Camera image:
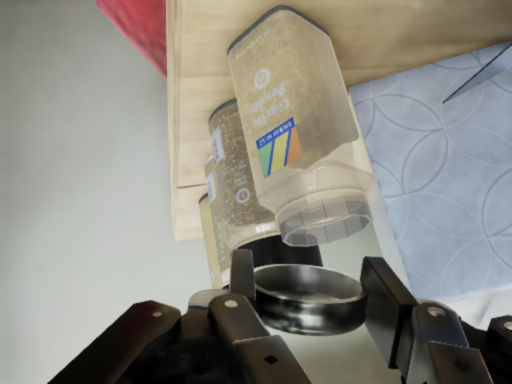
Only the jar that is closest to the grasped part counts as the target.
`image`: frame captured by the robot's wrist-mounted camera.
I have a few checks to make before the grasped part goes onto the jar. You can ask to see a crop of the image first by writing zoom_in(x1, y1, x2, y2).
zoom_in(140, 84, 440, 384)
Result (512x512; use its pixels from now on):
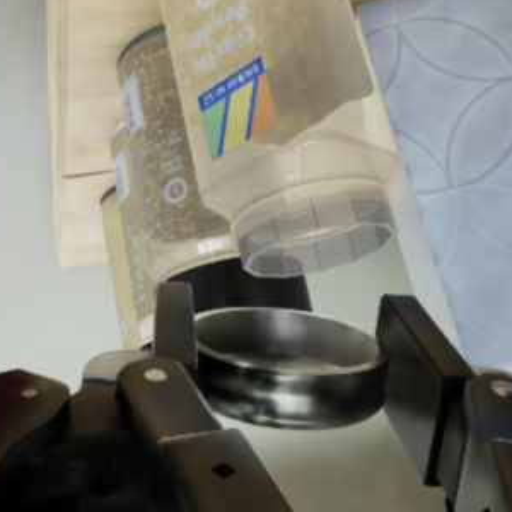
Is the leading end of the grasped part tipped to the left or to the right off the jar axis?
Right
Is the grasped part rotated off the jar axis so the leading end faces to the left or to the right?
Right
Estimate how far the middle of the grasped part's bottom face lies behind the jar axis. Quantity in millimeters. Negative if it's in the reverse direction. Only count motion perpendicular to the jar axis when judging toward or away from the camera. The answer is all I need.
-22.9
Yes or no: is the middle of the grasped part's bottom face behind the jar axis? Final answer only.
No
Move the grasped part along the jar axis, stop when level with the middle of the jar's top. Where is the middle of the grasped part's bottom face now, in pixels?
(261, 236)
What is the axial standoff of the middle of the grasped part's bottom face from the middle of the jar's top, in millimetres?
22.3 mm
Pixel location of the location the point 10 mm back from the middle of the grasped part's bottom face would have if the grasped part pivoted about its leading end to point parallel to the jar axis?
(295, 384)
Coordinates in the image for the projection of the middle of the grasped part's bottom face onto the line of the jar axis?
(342, 341)
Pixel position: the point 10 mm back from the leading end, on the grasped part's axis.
(279, 382)
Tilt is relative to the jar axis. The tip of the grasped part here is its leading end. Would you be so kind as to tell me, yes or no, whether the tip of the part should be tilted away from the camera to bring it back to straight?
Yes
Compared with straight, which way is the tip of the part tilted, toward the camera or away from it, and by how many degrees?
Toward the camera, 28°
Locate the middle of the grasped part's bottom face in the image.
(284, 336)
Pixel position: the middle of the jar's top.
(319, 252)
